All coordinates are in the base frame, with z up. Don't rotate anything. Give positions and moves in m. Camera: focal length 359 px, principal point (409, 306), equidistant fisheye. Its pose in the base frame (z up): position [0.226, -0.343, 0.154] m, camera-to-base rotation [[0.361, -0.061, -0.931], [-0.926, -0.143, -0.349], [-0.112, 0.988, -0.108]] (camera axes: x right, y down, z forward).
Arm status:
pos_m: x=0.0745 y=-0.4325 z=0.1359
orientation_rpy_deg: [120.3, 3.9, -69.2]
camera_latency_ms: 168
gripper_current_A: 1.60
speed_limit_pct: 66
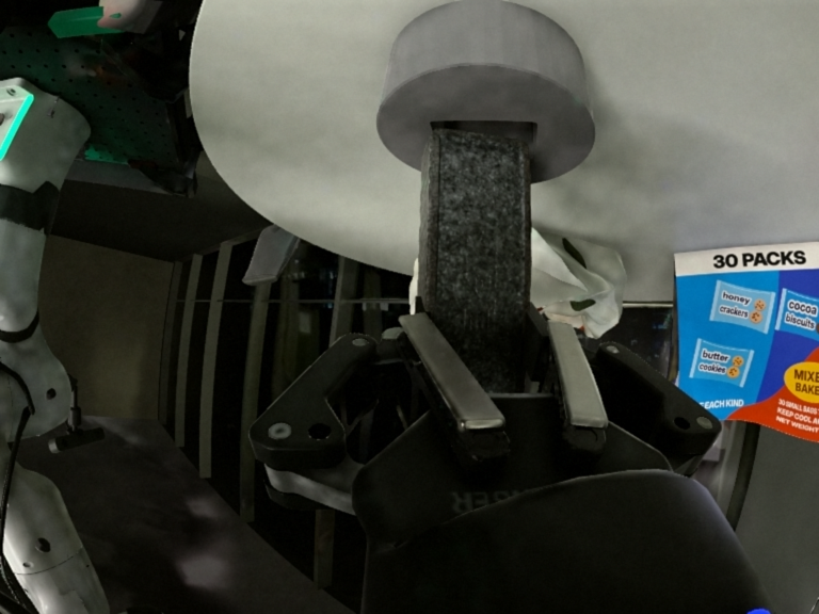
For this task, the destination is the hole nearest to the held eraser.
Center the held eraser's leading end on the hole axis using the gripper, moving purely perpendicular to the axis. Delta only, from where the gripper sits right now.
x=0.0029 y=-0.0055 z=0.0000
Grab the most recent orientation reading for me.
[120.3, 3.9, -69.2]
